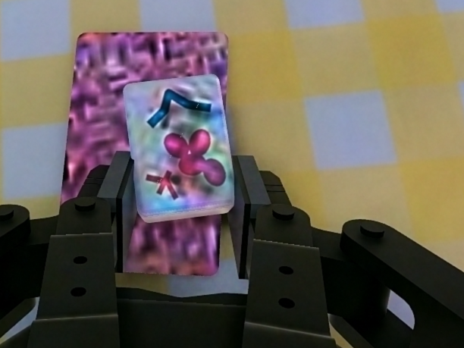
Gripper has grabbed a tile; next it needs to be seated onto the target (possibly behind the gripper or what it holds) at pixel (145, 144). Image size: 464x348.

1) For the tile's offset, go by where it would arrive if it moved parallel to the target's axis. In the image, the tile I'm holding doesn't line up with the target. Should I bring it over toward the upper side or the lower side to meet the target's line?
upper
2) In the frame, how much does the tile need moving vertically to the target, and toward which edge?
6 mm, toward the top edge
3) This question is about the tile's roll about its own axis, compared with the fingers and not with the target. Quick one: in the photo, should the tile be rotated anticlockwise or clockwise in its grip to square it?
It should be rotated clockwise in its grip.
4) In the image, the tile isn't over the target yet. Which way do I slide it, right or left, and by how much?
Left, 12 mm
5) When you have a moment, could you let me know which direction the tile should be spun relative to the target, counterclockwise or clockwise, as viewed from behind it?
Clockwise
